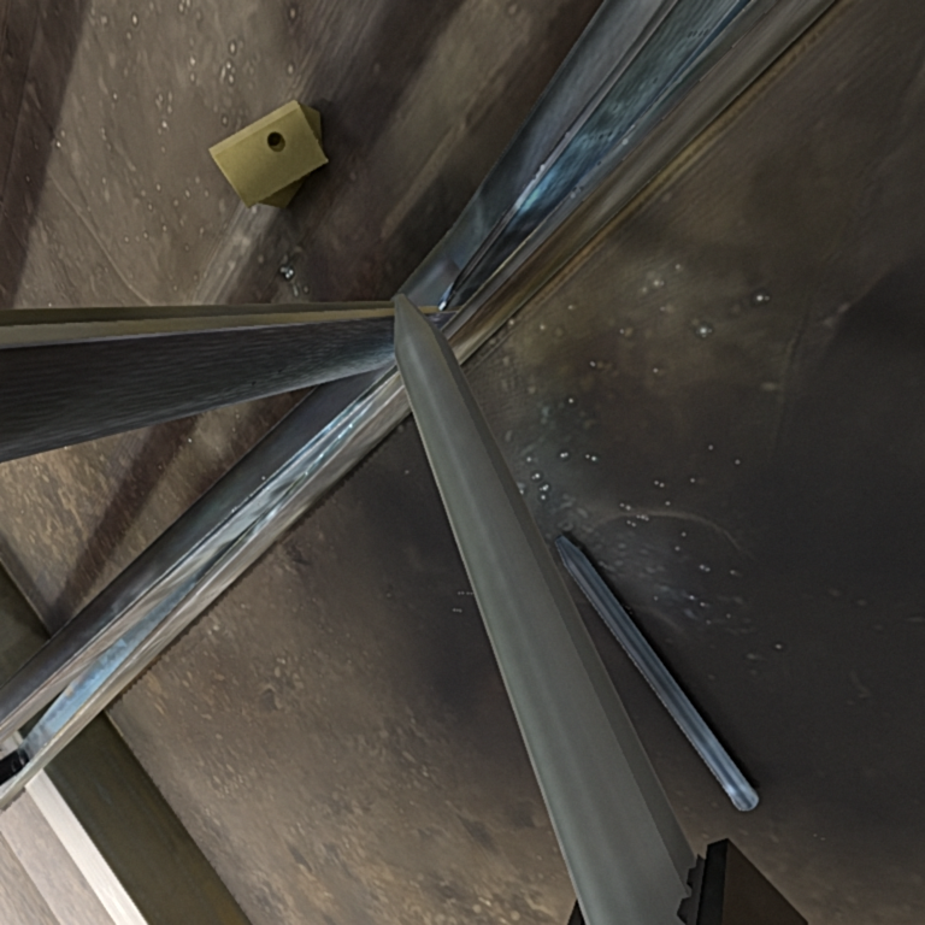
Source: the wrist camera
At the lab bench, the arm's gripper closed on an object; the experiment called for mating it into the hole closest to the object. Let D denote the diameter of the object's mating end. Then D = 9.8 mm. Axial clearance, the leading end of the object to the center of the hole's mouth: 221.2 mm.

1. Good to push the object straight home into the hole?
No. Tilt the object's back end 9 degrees right, pivoting on its leading end. Then push it straight in.
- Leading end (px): (400, 297)
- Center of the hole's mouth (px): (276, 141)
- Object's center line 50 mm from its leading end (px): (434, 381)
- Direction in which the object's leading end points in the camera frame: [-0.29, -0.72, 0.64]
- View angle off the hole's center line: 15 degrees
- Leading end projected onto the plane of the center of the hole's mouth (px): (276, 142)
